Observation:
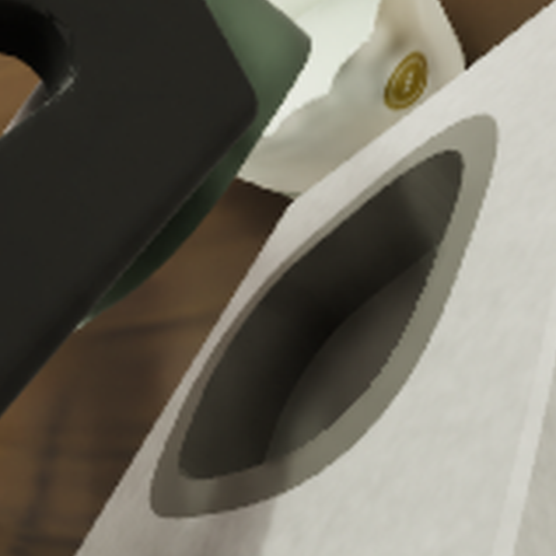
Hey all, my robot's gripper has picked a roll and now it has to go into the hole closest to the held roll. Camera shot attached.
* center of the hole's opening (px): [315, 315]
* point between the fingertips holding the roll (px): [125, 141]
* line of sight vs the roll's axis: 82°
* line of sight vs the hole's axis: 73°
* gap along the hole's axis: 0.0167 m
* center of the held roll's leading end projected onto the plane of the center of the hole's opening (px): [317, 307]
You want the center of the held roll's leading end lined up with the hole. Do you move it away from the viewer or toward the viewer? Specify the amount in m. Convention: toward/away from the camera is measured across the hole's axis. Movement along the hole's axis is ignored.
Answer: 0.0013 m toward
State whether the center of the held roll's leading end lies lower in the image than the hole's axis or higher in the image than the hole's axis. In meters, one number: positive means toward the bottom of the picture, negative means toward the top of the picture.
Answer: -0.0007
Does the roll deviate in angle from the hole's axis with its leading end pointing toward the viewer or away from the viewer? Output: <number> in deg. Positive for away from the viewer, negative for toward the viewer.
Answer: 3
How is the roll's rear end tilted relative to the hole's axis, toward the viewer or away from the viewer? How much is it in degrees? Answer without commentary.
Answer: 3° toward
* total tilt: 3°
